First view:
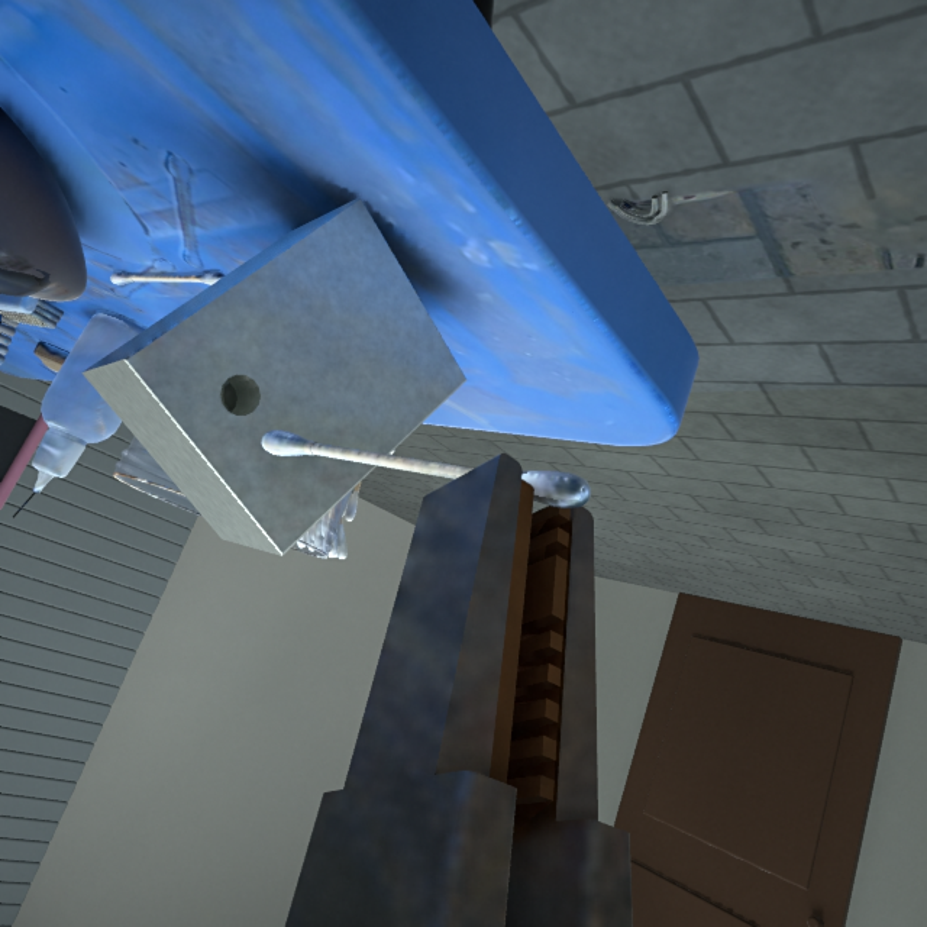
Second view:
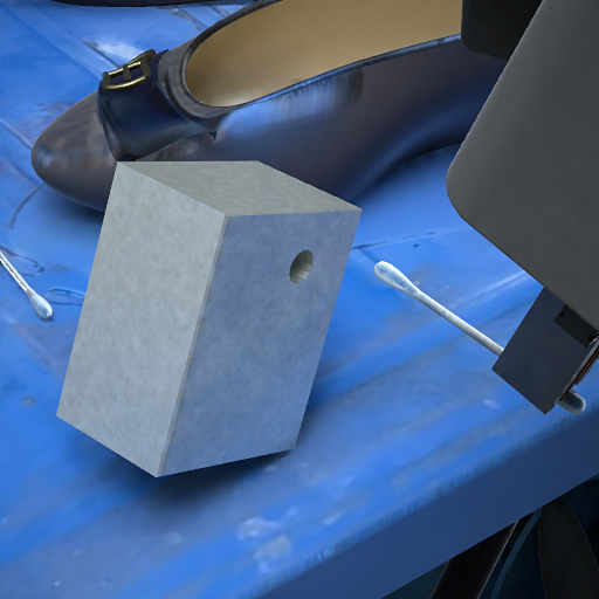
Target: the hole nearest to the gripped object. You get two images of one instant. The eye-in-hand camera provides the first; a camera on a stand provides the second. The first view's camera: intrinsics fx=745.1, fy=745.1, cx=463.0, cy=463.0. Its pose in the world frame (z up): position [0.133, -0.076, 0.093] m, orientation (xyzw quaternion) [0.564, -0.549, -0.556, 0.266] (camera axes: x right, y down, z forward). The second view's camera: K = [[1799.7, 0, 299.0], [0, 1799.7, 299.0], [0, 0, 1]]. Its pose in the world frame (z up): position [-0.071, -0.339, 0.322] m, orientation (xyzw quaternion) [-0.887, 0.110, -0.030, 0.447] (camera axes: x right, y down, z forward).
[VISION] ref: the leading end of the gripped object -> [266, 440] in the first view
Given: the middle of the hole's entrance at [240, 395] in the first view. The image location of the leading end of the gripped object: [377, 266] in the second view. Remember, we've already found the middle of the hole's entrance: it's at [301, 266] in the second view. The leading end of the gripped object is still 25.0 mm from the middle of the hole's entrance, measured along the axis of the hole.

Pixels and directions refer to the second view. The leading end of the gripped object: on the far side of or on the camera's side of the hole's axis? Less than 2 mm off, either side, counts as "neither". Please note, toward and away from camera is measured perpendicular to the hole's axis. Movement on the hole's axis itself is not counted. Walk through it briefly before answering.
The second view: leading end at [377, 266], hole at [301, 266]
The first view: leading end at [266, 440], hole at [240, 395]
Let g be the gap along the axis, d the offset away from the second view's camera, and s the offset downward in the second view
s ≈ -8.2 mm
In the second view it looks 16.3 mm out along the axis: 0.83 g + 0.56 d + 0.01 s = 16.3
In the first view it looks 9.0 mm across the axis (down is positive): -0.98 d - 0.2 s = 9.0
Solving: g = 24.8 mm, d = -7.5 mm
Final answer: camera's side
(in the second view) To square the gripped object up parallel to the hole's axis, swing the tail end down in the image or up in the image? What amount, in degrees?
7° up
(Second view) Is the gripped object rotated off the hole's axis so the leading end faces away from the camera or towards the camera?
away
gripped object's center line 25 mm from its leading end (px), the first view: [352, 455]
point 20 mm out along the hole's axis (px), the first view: [280, 390]
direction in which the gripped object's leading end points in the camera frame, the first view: [-0.74, -0.12, 0.66]
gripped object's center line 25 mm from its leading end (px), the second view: [445, 313]
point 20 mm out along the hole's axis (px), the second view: [361, 296]
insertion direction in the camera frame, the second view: [-0.74, -0.38, 0.56]
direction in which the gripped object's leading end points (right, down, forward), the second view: [-0.60, -0.45, 0.67]
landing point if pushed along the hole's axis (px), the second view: [300, 229]
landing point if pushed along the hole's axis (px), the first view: [218, 440]
